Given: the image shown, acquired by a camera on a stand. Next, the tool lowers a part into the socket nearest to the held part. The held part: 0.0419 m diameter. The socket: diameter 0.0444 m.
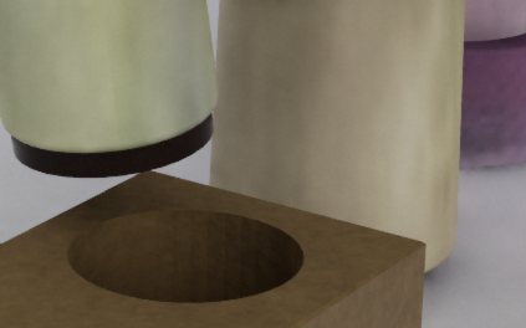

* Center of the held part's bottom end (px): [113, 137]
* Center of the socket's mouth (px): [186, 254]
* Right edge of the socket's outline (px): [304, 255]
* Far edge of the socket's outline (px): [185, 209]
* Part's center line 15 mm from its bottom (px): [104, 65]
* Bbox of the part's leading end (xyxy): [13, 99, 213, 178]
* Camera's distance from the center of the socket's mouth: 45.3 cm
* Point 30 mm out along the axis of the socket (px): [188, 104]
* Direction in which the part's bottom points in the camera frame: [0.06, 0.90, 0.43]

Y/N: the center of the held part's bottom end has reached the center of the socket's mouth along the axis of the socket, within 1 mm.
No
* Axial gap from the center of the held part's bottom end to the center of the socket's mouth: 14.8 mm
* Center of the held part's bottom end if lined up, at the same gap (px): [187, 181]
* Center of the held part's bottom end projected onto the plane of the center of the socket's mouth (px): [113, 208]

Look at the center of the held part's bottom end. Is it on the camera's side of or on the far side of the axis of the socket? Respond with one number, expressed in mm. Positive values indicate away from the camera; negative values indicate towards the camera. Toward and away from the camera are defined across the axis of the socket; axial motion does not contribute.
22.6

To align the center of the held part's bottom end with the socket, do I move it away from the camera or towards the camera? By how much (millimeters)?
22.6 mm towards

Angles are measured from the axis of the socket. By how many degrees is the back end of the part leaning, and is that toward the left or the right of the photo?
7°, toward the left.

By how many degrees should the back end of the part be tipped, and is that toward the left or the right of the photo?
7°, toward the right.

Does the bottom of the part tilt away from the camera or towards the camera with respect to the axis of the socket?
Away

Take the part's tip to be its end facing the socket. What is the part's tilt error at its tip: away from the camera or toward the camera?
The tip is off by 2° away from the camera.
